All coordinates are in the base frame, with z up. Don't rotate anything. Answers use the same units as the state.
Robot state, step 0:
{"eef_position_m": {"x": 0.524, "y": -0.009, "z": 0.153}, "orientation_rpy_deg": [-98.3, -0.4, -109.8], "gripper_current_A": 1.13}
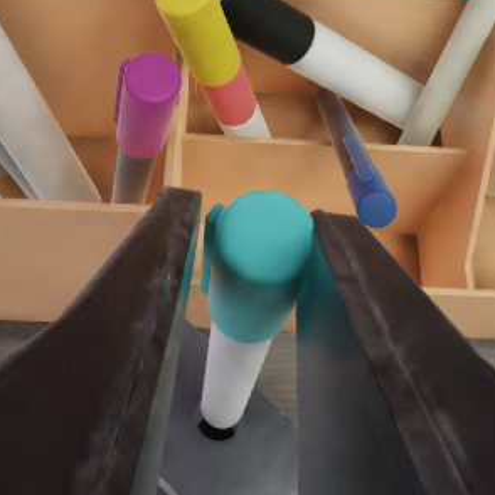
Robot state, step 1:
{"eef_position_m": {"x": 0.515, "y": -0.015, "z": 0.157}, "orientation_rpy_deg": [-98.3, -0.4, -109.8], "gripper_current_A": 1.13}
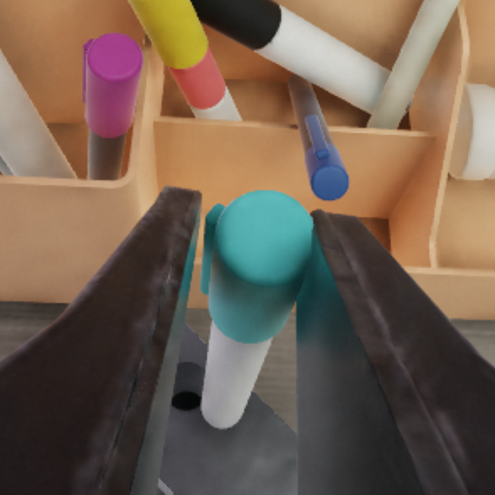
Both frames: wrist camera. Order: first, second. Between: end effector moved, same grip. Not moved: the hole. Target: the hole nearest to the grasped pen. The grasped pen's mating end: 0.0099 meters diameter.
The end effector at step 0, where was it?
{"x": 0.524, "y": -0.009, "z": 0.153}
